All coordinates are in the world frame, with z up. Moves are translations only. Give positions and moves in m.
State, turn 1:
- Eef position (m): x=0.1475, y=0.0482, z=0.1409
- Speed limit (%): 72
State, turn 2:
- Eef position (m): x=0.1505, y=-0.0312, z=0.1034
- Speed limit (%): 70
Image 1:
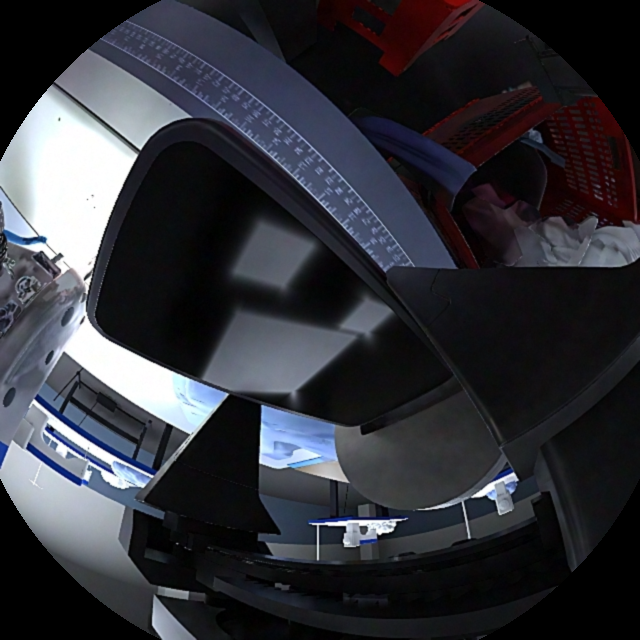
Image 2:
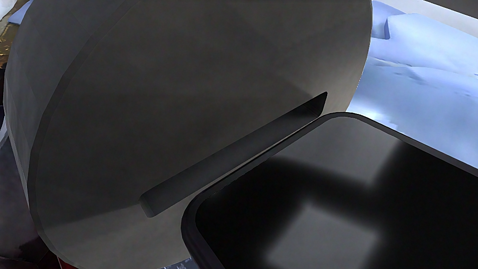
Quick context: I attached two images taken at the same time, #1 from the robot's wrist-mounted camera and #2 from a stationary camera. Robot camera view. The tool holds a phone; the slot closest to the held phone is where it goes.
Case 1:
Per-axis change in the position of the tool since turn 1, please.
x=0.0030, y=-0.0794, z=-0.0375
